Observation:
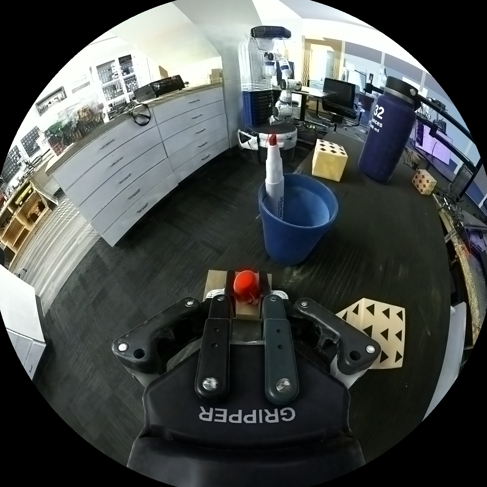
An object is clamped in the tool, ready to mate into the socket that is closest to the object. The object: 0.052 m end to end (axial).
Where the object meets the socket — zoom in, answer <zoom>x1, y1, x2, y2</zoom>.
<zoom>200, 250, 300, 350</zoom>
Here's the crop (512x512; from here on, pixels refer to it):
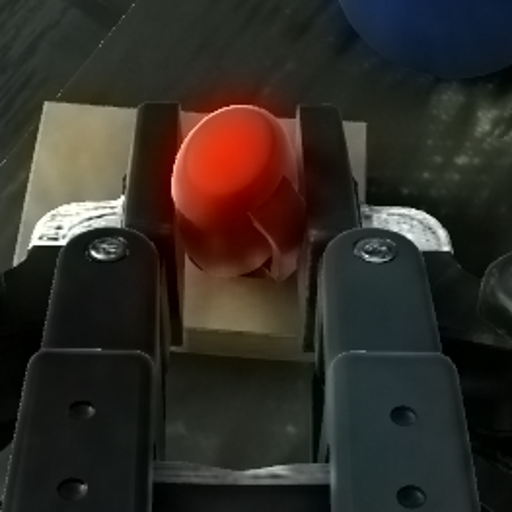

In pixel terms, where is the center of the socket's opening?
[246, 225]

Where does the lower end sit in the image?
[248, 231]

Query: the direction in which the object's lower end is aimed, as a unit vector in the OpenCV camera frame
[0.05, 0.46, 0.89]

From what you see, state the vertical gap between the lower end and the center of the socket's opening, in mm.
2.6 mm

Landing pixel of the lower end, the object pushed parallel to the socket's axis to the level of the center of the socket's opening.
[248, 235]

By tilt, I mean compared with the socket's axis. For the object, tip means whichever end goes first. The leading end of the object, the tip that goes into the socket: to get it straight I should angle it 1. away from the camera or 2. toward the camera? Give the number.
2

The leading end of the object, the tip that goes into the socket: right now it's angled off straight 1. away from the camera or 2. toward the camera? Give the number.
1

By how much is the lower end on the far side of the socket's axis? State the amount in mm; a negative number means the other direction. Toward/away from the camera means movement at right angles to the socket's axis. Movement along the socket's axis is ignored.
-2.0

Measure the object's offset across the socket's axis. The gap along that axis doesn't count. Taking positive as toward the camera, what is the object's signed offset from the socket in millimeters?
+2.0 mm

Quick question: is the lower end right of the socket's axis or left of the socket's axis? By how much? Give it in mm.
right, 0.1 mm

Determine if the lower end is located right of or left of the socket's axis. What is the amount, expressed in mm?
right, 0.1 mm
